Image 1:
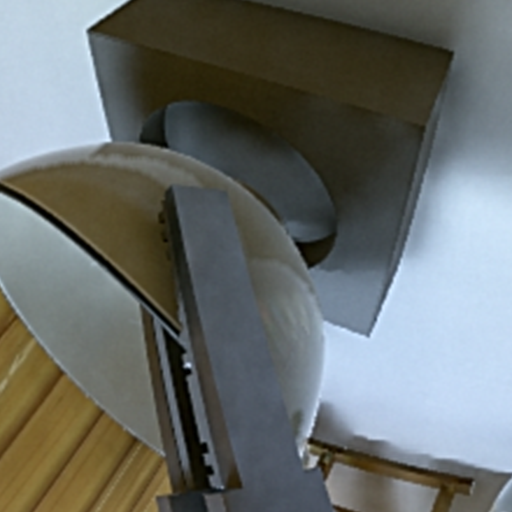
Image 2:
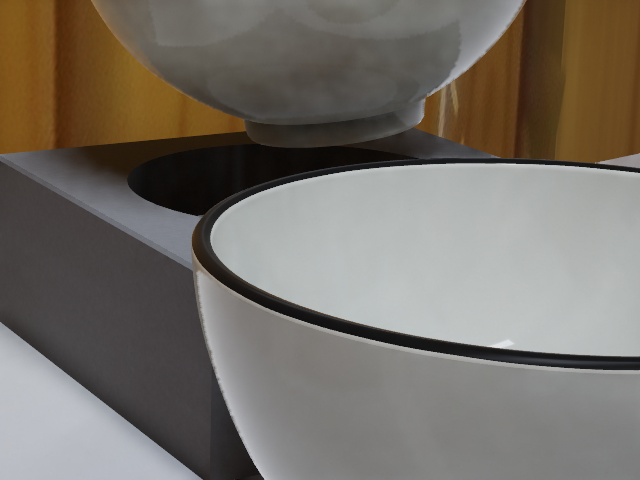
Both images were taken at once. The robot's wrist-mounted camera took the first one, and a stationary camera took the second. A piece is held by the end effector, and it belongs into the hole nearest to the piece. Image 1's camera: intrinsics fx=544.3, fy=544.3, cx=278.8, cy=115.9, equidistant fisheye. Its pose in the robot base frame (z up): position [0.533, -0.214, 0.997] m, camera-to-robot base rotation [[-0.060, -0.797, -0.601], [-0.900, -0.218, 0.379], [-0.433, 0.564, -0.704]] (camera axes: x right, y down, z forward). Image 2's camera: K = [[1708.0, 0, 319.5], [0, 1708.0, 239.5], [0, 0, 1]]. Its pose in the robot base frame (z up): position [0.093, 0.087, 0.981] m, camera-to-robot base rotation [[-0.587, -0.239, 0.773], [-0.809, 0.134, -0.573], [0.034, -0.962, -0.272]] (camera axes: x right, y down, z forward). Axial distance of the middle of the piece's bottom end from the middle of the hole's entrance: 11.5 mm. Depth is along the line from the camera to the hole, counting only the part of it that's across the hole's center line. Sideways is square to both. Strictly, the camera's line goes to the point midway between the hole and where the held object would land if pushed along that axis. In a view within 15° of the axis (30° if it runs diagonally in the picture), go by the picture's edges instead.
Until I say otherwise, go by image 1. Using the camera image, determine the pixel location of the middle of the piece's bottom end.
(240, 225)
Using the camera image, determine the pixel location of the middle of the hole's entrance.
(230, 196)
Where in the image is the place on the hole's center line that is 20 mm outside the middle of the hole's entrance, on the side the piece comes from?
(201, 236)
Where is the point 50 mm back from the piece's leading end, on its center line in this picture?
(136, 329)
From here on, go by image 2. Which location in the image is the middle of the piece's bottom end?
(336, 127)
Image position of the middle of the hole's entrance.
(301, 181)
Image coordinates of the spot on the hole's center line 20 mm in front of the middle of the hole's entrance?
(304, 95)
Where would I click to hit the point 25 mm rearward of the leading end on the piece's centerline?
(324, 19)
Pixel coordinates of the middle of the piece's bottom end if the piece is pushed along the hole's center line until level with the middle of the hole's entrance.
(334, 175)
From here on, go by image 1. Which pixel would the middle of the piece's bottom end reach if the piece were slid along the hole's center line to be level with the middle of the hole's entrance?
(256, 202)
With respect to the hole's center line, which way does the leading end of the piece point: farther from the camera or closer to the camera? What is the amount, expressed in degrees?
farther, 1 degree
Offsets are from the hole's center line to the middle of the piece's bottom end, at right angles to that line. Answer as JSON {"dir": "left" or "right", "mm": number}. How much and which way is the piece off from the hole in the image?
{"dir": "right", "mm": 8}
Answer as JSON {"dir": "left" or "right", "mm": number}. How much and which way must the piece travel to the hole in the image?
{"dir": "left", "mm": 8}
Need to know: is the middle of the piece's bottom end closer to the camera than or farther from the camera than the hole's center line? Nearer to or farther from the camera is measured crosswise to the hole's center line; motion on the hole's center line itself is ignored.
closer
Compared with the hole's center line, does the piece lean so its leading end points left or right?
right
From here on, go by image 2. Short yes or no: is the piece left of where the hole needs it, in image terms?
No
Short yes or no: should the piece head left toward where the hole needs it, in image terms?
Yes
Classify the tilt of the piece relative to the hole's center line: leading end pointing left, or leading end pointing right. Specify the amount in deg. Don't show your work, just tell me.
right, 8 degrees
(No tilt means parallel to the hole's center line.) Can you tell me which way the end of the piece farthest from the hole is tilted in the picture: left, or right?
Left
